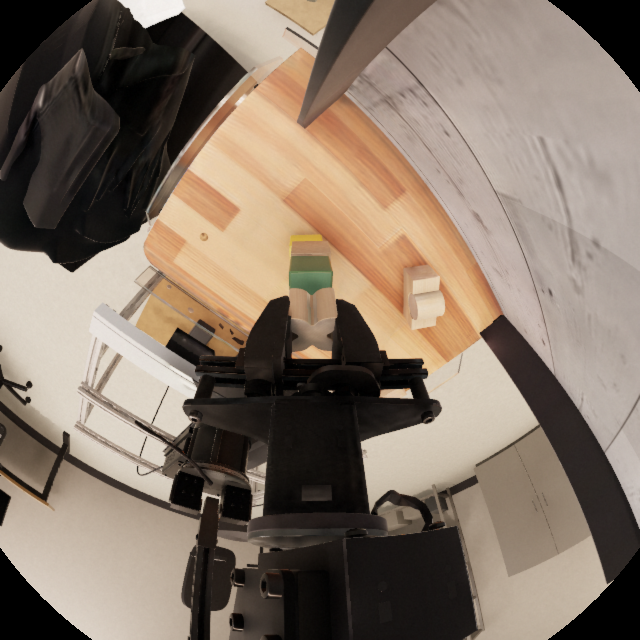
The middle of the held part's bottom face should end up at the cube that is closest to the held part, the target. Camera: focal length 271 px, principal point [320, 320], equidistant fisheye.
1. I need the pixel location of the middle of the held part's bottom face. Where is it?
[311, 304]
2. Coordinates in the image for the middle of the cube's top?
[310, 291]
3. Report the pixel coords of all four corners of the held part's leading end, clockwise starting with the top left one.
[288, 287], [334, 286], [332, 319], [290, 320]
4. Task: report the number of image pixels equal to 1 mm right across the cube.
1.5
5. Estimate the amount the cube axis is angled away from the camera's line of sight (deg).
29
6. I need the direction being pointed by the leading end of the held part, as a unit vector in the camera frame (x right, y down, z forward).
[-0.04, -0.68, 0.73]
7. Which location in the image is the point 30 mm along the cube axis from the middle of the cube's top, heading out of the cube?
[312, 316]
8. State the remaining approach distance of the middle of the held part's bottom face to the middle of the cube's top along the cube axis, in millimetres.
28.4 mm
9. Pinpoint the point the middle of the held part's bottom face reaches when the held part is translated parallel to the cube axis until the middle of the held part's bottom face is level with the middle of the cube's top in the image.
[310, 281]
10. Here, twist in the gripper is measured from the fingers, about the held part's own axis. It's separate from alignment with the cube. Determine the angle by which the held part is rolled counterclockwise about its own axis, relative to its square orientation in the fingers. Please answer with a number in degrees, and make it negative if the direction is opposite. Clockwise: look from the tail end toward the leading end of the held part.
2
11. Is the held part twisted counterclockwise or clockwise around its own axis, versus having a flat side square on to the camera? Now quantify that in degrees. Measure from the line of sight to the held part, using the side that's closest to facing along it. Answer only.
1 deg clockwise
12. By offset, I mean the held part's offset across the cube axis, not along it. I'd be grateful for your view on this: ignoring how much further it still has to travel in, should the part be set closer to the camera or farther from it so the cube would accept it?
farther
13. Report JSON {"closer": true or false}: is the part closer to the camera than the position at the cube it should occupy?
{"closer": true}
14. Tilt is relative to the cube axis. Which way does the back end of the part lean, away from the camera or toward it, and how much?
Away from the camera, 8 degrees.
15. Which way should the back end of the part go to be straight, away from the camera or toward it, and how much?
Toward the camera, 8 degrees.
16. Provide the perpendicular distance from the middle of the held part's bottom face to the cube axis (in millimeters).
7.2
